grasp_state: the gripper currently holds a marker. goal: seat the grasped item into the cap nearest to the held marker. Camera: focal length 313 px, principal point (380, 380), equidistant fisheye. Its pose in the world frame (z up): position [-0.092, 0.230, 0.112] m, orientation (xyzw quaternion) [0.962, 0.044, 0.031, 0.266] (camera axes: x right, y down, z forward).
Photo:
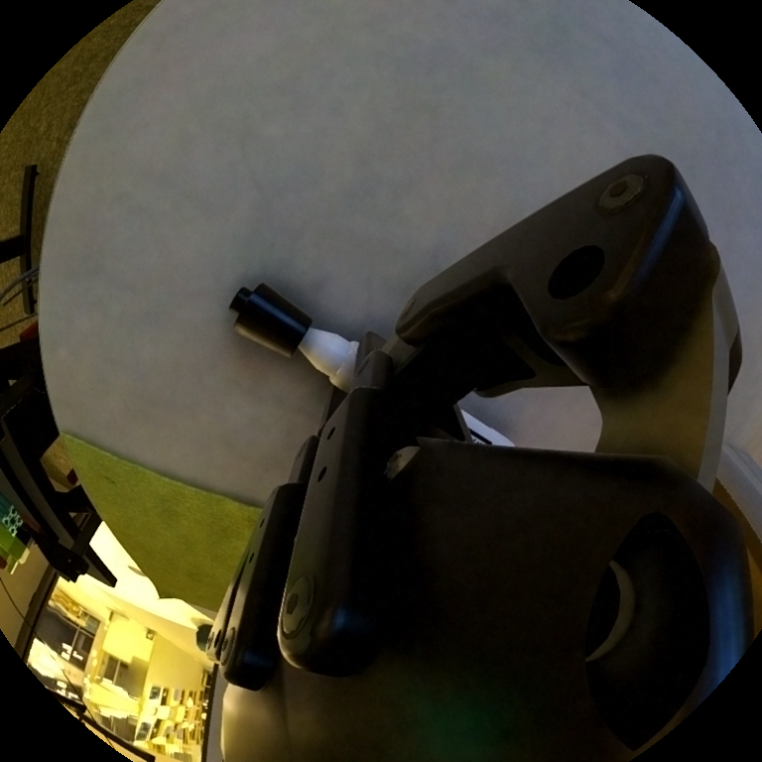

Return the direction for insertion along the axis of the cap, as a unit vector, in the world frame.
[-0.86, 0.51, 0.00]
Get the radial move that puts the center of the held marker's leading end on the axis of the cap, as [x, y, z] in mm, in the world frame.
[-0.3, -0.5, 0.5]
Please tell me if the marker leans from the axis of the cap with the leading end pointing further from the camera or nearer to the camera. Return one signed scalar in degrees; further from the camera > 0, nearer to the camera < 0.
0
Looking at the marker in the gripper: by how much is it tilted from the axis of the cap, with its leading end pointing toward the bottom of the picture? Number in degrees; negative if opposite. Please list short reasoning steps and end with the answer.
Leading end at (303, 337)
10 mm back along its center line: (326, 351)
If it were straight, that would be at (326, 351)
The difference has a component of 0.1 px toward the top of the picture
At about 2.77 px/mm, that's 0.1 / 2.77 = 0.0 mm
Its rear end leans asin(0.0 / 10) = 0° that way
So: 0
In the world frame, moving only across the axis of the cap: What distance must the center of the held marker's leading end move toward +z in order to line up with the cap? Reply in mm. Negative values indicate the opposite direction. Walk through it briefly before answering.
Move toward the bottom of the picture ≈ 0.7 mm, along [-0.46, -0.77, 0.43]
Move further from the camera ≈ -0.2 mm, along [-0.22, -0.37, -0.90]
z: 0.7 × 0.43 + -0.2 × -0.9 = 0.5 mm
So: 0.5
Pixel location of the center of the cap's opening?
(301, 338)
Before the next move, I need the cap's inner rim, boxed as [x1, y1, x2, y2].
[291, 320, 312, 355]
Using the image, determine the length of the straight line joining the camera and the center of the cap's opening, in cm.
11.3 cm
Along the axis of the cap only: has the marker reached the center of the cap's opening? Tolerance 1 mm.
yes
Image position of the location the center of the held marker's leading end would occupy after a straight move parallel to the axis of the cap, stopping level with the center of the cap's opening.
(302, 336)
